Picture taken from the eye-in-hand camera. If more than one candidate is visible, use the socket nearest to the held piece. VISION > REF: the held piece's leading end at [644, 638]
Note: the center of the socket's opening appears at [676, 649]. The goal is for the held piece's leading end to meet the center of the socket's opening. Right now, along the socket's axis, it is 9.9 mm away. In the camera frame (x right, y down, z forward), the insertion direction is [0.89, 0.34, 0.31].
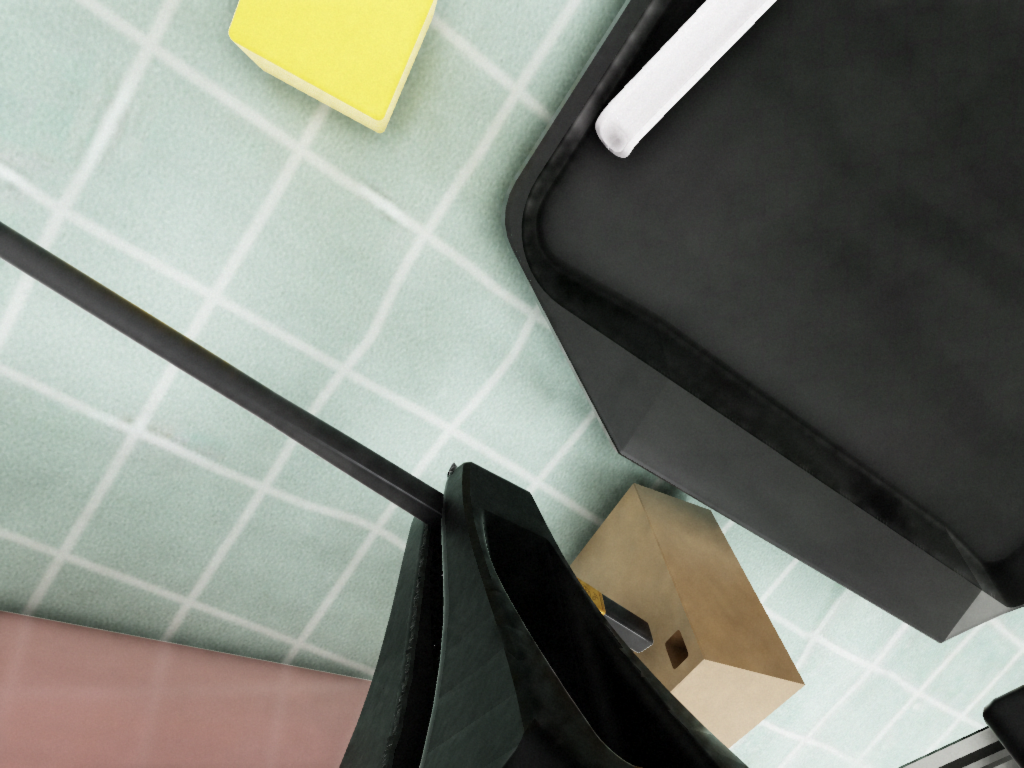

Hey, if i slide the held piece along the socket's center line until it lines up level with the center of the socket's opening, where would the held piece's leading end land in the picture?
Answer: [675, 646]
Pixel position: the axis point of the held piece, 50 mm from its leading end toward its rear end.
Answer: [495, 546]
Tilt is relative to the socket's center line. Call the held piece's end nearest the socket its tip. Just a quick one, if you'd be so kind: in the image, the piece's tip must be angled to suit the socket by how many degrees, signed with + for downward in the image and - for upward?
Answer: -12°
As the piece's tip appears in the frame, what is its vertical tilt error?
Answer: Tip tilted down
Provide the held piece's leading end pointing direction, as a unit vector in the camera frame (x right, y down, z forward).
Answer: [0.74, 0.57, 0.37]
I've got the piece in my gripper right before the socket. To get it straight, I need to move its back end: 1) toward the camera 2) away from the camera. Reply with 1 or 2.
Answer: 2
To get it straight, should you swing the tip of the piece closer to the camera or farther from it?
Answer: closer
